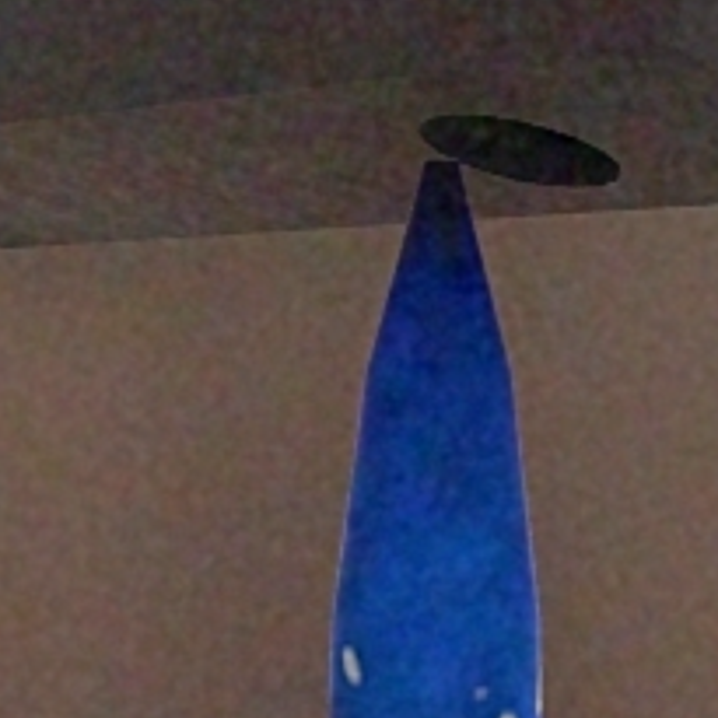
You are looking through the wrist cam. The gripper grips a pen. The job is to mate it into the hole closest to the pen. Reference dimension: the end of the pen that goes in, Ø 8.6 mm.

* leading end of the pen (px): (441, 158)
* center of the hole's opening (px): (519, 152)
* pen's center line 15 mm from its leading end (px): (436, 474)
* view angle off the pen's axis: 88°
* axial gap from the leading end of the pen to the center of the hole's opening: 1.7 mm
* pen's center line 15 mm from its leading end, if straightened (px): (372, 463)
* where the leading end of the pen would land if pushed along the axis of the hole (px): (449, 124)
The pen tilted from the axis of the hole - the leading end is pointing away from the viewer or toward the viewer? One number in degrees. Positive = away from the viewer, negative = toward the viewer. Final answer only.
-13
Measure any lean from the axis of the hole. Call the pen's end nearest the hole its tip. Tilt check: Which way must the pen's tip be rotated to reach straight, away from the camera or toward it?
The tip must be rotated 13° away from the camera.
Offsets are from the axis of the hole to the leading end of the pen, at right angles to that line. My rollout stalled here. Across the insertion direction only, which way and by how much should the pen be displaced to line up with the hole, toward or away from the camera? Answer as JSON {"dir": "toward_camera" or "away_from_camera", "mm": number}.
{"dir": "away_from_camera", "mm": 1.9}
